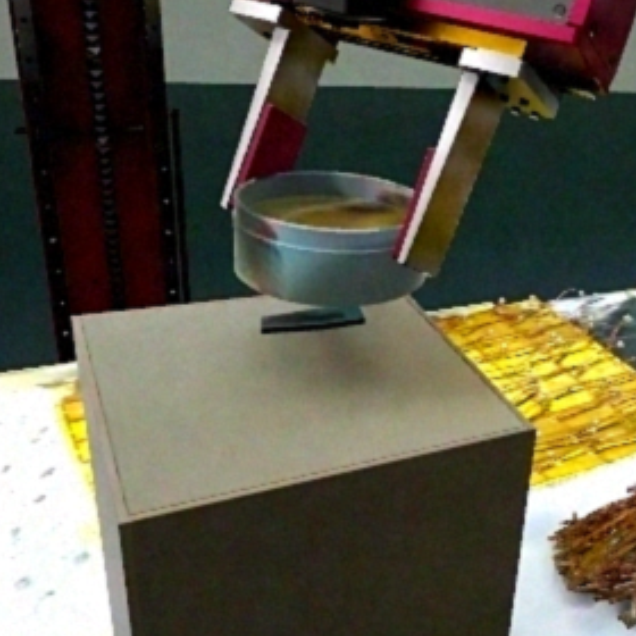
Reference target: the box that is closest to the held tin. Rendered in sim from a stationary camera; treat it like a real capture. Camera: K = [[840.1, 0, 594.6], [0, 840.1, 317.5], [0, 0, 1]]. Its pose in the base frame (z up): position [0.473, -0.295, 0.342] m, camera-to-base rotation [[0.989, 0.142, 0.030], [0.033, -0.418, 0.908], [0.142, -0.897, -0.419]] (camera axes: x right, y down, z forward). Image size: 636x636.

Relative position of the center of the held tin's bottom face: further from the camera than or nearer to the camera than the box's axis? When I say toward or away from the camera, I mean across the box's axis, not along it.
further
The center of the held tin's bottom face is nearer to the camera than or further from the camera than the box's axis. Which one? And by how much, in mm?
18.7 mm further
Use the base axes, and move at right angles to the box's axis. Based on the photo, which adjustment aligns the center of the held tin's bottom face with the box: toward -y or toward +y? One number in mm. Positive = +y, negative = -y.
-22.1
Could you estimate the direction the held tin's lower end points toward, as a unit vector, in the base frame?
[-0.01, -0.02, -1.00]
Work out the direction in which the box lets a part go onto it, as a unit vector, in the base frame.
[0.00, 0.00, -1.00]
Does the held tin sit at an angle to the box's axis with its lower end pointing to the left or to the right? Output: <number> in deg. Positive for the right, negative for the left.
-1
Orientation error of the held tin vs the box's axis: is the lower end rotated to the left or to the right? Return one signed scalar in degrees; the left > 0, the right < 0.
1
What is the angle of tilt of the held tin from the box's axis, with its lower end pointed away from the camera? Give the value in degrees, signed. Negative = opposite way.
-1
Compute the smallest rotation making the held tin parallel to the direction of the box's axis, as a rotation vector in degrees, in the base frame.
[1, -1, 0]
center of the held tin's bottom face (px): (333, 270)
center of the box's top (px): (295, 369)
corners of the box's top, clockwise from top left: (69, 315), (397, 280), (538, 428), (116, 525)
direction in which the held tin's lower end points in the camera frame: [-0.15, 0.90, 0.40]
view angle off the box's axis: 60°
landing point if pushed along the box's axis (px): (332, 346)
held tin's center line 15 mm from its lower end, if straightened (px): (333, 234)
